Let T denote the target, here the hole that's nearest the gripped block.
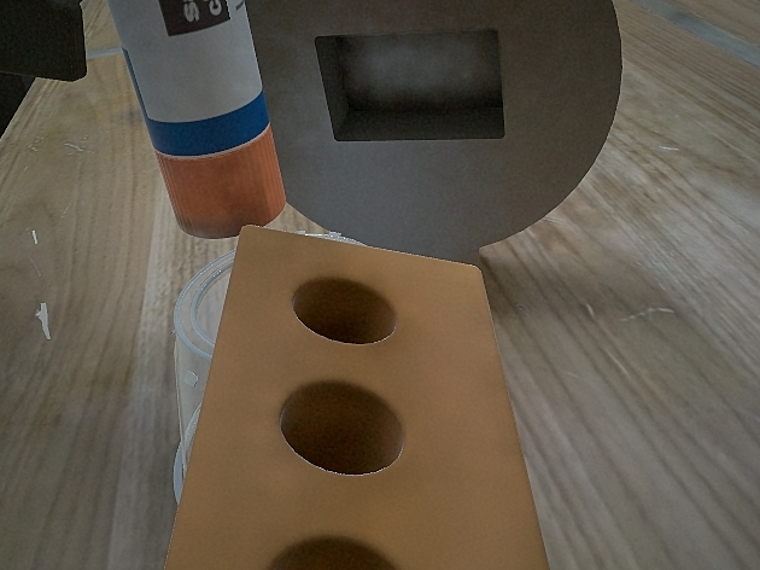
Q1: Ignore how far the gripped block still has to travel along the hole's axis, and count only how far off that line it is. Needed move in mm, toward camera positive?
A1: 11.0 mm
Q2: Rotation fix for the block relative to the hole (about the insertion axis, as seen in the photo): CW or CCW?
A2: CCW
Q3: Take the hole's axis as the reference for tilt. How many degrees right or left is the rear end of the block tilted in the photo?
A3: 10° right.
